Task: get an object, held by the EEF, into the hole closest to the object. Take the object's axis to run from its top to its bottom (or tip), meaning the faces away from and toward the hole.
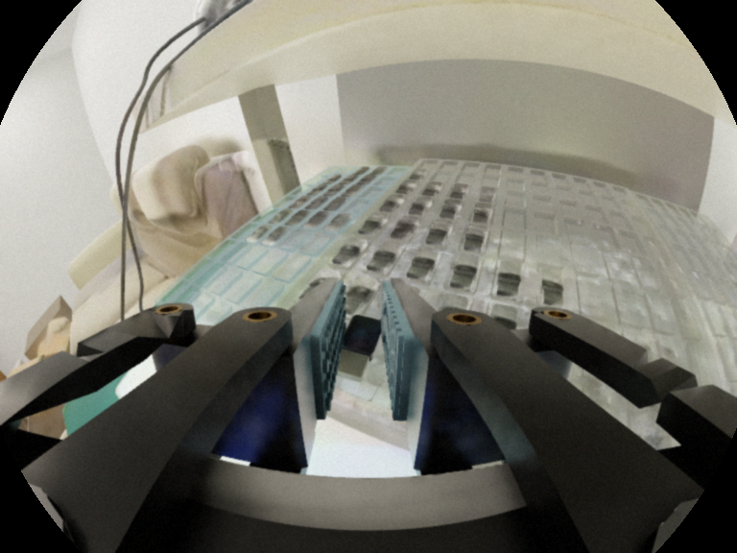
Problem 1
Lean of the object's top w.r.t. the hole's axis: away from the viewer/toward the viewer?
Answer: toward
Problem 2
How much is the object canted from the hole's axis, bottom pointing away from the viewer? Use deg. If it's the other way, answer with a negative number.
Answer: 4
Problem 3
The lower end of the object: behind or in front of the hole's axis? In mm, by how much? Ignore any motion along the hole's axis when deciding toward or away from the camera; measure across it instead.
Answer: 1.2 mm in front
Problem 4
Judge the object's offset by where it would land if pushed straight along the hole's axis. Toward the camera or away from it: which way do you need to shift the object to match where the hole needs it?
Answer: Away
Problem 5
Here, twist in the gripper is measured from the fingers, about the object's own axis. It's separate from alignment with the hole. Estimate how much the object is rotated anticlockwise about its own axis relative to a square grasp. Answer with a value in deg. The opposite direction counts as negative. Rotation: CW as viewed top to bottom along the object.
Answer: -18
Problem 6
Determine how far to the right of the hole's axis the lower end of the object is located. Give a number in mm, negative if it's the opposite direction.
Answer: -2.3
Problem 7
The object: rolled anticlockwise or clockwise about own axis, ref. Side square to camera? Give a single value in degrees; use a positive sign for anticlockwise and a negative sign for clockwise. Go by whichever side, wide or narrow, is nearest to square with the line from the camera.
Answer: -21
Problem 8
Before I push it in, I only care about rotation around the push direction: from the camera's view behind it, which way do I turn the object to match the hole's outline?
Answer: Clockwise
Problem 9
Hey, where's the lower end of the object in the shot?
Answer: [358, 351]
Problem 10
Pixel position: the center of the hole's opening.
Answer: [368, 362]
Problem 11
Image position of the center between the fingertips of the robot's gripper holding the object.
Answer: [363, 307]
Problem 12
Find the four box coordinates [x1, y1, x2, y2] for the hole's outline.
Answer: [331, 329, 402, 401]
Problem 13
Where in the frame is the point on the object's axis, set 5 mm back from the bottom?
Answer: [358, 344]
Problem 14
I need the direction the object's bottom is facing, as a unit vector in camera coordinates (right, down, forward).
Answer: [-0.01, 0.75, 0.66]
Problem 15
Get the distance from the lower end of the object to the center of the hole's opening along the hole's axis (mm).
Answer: 12.6
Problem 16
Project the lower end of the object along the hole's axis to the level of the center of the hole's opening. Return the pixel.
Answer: [363, 366]
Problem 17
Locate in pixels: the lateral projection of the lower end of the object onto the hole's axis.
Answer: [363, 347]
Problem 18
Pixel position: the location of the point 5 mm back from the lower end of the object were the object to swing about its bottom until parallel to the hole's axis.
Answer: [356, 344]
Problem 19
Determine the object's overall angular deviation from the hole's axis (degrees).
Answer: 10
